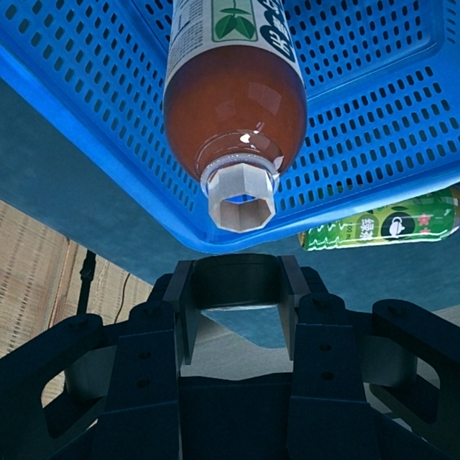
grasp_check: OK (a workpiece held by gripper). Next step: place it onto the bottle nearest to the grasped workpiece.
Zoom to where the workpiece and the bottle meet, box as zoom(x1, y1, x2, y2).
zoom(140, 110, 350, 320)
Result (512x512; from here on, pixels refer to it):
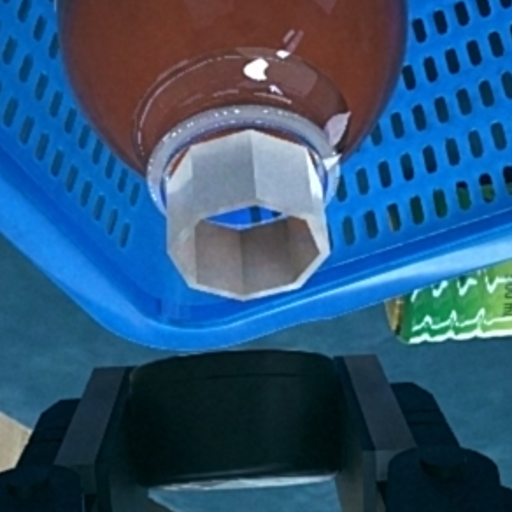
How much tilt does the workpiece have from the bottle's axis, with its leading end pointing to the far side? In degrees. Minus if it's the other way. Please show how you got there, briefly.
If it were straight, the workpiece would be seen about 58° from end-on
It's seen about 81° from end-on
Its tail end leans 81 - 58 = 23° to the far side, so its leading end points to the near side
So: -23
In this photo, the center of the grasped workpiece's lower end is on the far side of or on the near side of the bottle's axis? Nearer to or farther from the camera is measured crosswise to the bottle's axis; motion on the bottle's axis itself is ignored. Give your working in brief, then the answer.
Leading end at (233, 367), bottle at (249, 253)
Gap along the axis ≈ 17.6 mm
Pushed straight on, it lands at (227, 273)
Its miss has a component of 19.1 px to the far side
Scale that way ≈ 3.9 px/mm
Offset = 19.1 / 3.9 = 4.9 mm
So: Far side
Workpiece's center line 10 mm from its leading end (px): (236, 435)
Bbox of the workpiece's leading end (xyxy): [129, 347, 335, 384]
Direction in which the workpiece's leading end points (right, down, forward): [-0.05, -0.97, 0.24]
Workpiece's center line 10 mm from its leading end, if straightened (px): (236, 427)
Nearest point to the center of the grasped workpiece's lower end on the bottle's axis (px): (256, 348)
